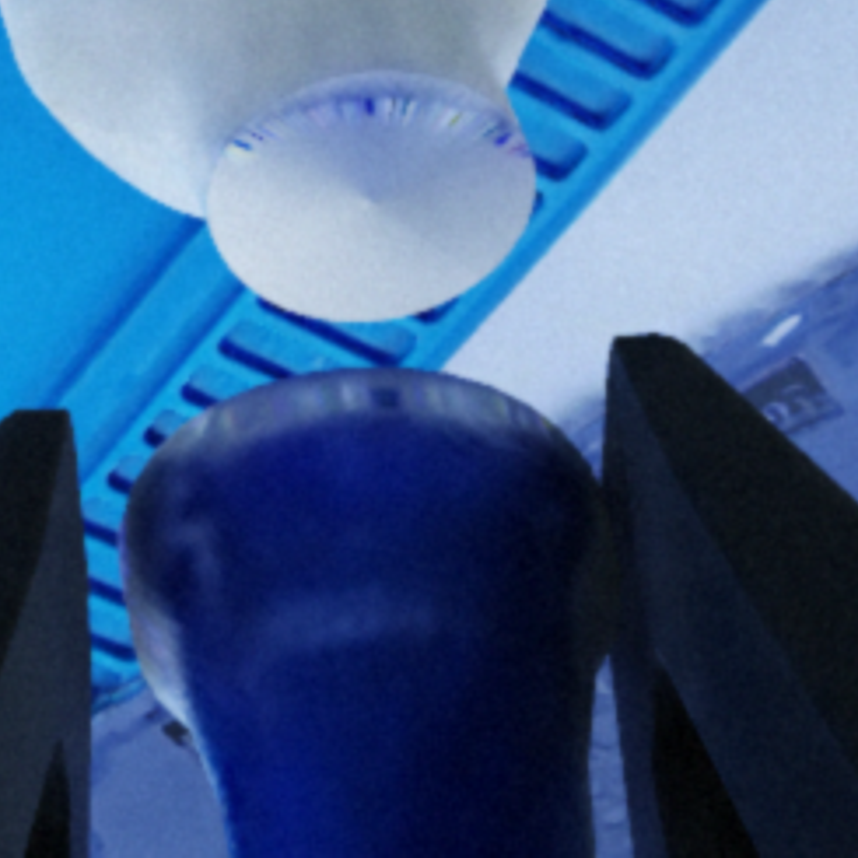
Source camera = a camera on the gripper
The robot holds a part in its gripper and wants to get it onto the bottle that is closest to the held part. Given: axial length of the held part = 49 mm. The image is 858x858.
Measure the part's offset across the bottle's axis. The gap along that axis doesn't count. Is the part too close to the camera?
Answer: No.
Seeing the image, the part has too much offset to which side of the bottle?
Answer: The left
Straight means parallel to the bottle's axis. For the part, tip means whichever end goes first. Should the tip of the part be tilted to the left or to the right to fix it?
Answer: The tip should be tilted to the left.
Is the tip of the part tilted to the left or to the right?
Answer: The tip is tilted to the right.
